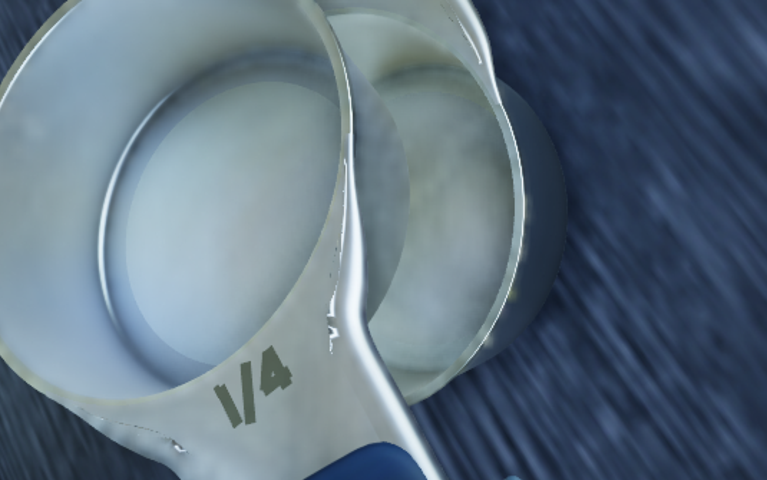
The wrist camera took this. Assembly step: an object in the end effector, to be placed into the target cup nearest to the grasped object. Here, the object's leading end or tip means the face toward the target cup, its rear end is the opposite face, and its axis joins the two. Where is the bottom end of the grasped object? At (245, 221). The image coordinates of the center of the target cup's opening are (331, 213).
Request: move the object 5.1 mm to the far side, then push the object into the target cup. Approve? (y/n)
No. That move goes the wrong way. Swing the object's rear end 14° toward the bottom of the picture and 6° to the far side, pivoting on its leading end. Move the object 5.1 mm to the near side. Then guide it straight in.
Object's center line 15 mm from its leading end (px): (183, 192)
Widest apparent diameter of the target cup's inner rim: 397 px
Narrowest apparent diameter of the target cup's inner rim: 324 px
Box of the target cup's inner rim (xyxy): [189, 12, 513, 409]
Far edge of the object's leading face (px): (107, 209)
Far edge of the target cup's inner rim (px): (187, 206)
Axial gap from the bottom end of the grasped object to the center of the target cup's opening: 15.0 mm
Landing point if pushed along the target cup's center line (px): (305, 224)
